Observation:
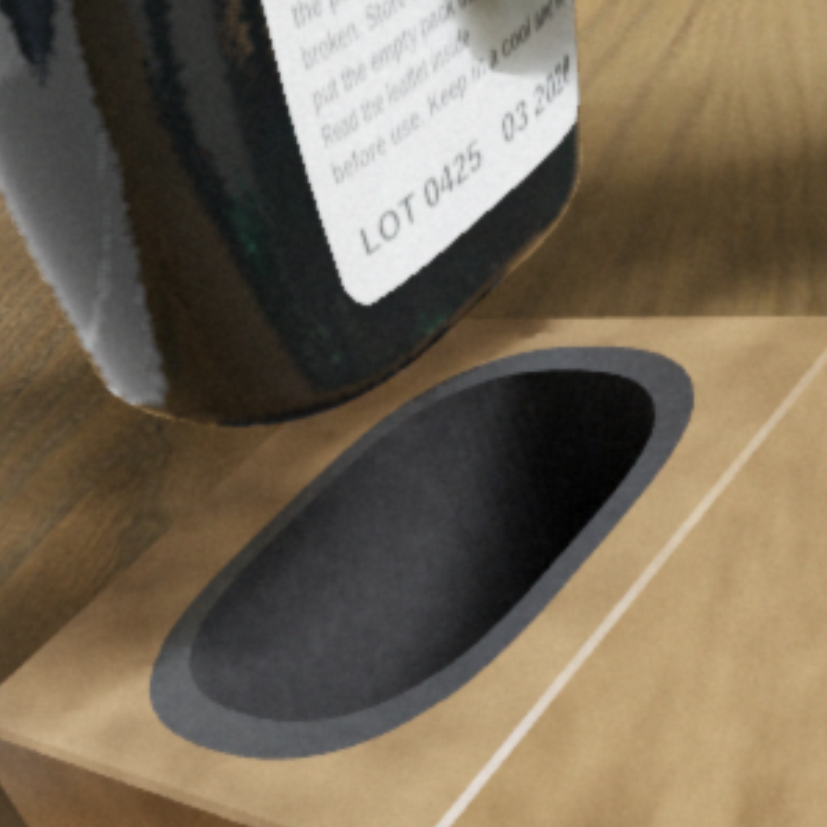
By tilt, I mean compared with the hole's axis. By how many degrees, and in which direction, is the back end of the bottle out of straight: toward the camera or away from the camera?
5.3°, toward the camera
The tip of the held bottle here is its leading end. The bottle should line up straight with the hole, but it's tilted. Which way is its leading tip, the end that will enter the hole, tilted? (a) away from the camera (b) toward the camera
a
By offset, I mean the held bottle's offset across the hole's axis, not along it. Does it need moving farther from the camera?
Yes.
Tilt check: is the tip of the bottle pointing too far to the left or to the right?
left
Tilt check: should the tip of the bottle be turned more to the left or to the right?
right
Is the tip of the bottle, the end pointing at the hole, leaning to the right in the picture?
No
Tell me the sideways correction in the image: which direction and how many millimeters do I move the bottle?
Left, 2 mm
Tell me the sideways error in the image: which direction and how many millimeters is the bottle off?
Right, 2 mm
